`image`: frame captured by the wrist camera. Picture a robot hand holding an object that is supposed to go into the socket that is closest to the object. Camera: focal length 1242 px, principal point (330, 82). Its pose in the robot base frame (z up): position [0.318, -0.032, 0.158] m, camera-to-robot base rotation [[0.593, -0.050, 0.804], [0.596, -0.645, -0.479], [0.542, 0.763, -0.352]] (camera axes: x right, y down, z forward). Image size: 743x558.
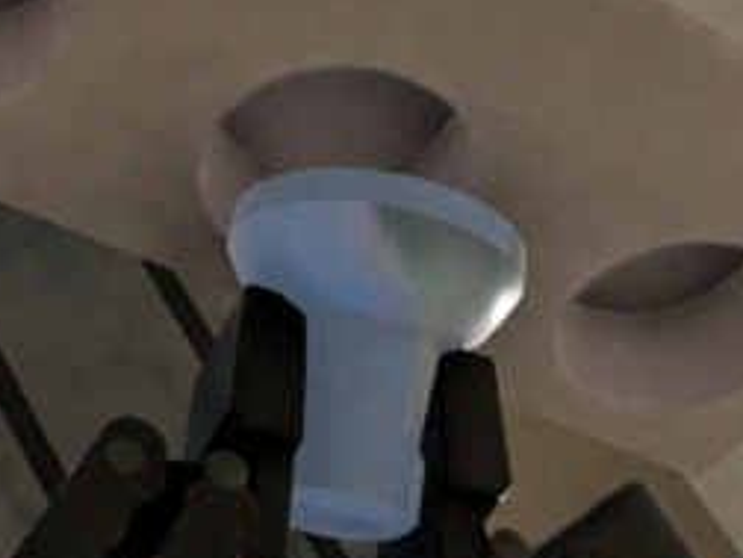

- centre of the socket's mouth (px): (338, 178)
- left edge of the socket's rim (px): (197, 186)
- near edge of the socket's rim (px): (330, 65)
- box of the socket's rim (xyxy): [198, 66, 478, 276]
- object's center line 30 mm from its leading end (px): (338, 492)
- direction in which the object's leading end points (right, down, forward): [0.16, -0.83, 0.53]
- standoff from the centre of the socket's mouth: 11 mm
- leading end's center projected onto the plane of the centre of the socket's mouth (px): (373, 177)
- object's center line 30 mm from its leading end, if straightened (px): (394, 452)
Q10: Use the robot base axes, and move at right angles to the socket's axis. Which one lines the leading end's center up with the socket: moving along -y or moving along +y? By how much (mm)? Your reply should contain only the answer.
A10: -y, 3 mm
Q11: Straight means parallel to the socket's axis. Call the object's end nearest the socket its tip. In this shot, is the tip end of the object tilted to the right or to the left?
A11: It's tilted to the right.
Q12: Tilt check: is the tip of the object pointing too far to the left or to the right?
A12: right
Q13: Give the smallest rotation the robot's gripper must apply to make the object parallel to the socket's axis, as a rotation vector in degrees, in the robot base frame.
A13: [-17, -3, -15]
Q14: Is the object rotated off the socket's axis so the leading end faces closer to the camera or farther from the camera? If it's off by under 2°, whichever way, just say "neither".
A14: closer
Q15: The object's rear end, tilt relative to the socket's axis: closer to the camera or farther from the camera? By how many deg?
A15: farther, 19°
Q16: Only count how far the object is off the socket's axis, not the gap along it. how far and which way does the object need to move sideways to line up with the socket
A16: 4 mm left
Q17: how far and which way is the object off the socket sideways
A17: 4 mm right
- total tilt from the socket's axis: 23°
